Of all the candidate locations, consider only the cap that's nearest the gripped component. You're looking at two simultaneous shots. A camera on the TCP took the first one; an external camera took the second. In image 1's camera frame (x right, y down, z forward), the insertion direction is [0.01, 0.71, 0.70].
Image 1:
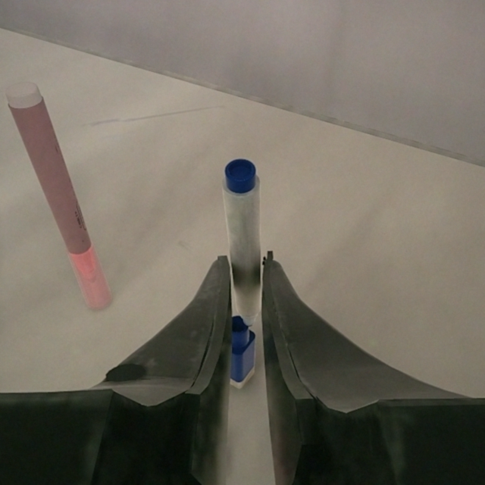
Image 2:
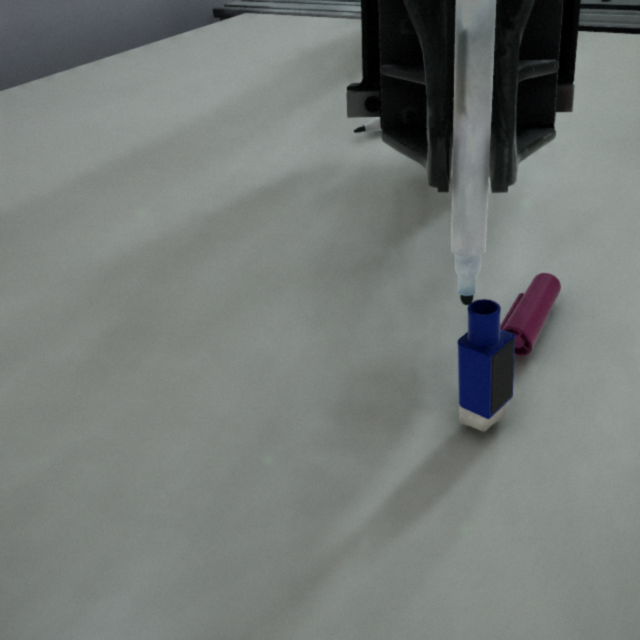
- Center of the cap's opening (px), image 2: (484, 307)
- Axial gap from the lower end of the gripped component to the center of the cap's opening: 0.7 mm
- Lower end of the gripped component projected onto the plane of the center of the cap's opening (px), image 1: (249, 325)
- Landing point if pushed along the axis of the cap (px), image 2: (466, 306)
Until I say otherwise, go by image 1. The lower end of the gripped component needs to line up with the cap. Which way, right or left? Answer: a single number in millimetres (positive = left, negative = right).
4.8
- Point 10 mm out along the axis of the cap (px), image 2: (484, 276)
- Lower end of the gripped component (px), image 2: (466, 304)
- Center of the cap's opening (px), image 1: (237, 324)
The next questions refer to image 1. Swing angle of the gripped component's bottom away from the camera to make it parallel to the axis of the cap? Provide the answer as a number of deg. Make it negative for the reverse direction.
-10
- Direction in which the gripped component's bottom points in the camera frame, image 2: [0.05, 0.92, 0.39]
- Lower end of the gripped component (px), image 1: (249, 324)
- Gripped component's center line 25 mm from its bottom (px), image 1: (247, 293)
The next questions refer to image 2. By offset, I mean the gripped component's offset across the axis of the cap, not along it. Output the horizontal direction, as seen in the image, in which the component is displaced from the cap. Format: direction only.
left
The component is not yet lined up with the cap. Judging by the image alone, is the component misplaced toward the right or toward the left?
Toward the left
